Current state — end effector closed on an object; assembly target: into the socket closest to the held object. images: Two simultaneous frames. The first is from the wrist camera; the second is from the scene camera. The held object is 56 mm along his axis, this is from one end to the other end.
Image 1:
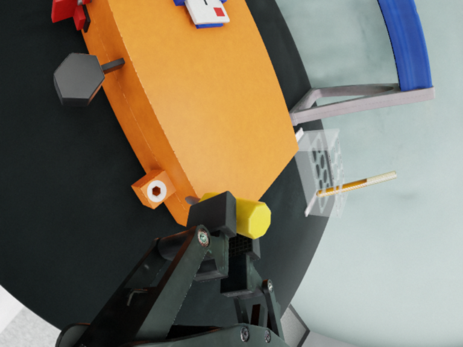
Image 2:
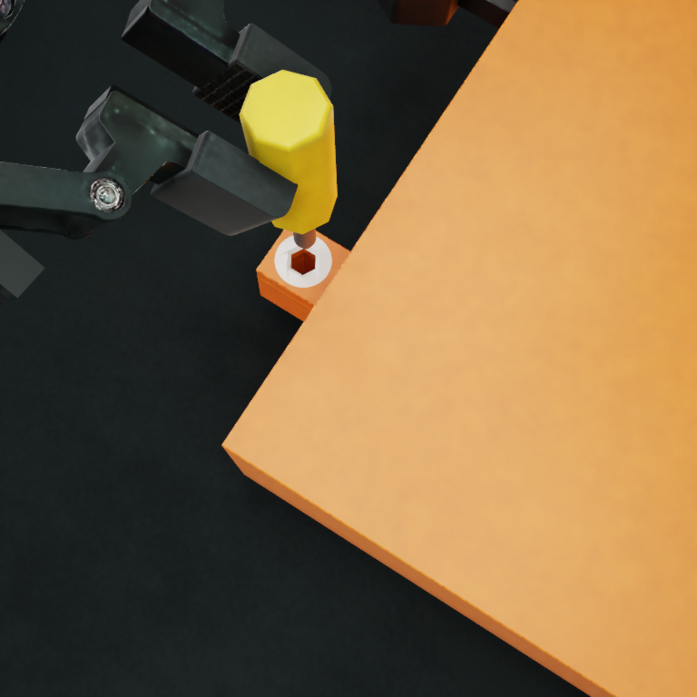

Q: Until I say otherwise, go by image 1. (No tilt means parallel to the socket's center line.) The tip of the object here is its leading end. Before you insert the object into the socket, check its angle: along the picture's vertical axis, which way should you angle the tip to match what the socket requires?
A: Down
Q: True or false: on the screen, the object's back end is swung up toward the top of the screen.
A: False
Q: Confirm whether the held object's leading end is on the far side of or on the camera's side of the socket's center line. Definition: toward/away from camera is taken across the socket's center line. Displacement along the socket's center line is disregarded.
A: Far side
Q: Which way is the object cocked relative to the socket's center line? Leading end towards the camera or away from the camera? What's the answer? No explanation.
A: Away
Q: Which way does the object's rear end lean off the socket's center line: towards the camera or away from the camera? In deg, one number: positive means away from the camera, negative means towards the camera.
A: -2
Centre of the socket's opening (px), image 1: (156, 191)
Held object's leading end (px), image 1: (186, 198)
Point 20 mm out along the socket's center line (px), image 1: (170, 194)
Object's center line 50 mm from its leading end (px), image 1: (250, 218)
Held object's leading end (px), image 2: (306, 244)
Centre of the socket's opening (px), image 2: (303, 260)
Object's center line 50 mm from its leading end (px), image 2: (288, 127)
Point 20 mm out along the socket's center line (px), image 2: (303, 230)
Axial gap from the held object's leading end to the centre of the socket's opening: 27.7 mm
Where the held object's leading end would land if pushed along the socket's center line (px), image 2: (305, 284)
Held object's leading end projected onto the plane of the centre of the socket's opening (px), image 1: (165, 193)
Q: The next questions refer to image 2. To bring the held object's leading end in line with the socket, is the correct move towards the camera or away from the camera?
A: Away
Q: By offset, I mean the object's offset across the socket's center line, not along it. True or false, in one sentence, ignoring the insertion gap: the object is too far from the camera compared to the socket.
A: False, it is not too far from the camera.
